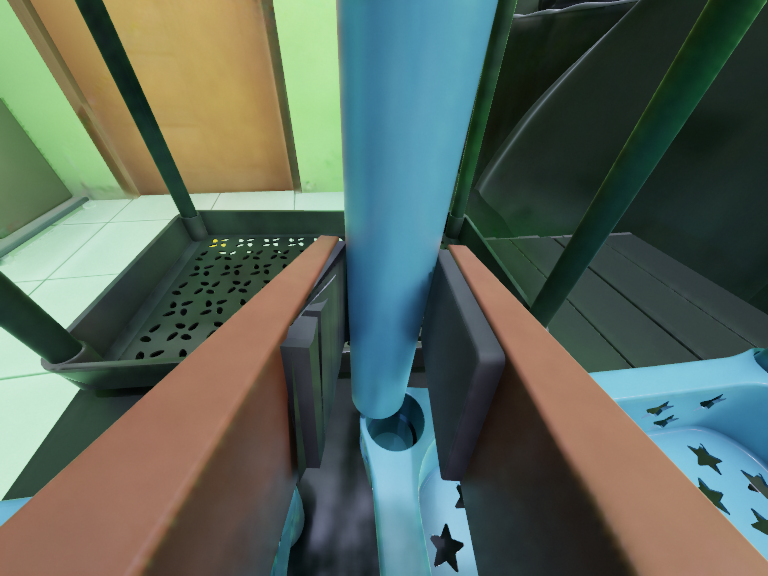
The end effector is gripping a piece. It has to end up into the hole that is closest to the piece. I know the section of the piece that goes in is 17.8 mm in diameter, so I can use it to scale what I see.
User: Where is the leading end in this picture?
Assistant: (377, 394)

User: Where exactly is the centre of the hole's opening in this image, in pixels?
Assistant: (395, 418)

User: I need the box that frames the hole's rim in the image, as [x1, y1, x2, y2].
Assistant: [365, 390, 424, 450]

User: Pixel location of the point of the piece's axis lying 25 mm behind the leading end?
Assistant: (382, 346)

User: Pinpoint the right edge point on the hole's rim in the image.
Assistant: (424, 422)

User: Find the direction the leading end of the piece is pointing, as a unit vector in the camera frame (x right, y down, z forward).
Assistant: [-0.07, 0.79, 0.60]

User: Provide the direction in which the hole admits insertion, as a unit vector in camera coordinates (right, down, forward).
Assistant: [-0.05, 0.74, 0.67]

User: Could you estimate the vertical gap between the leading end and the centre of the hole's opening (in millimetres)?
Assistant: 3.3

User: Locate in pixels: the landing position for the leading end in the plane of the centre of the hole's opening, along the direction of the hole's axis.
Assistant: (377, 399)

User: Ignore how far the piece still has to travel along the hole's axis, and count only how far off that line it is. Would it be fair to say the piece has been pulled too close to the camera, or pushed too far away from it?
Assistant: pushed

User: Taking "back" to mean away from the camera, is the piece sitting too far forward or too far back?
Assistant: too far back

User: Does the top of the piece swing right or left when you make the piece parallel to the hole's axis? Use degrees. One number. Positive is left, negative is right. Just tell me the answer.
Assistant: 0

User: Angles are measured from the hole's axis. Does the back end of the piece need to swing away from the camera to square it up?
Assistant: No
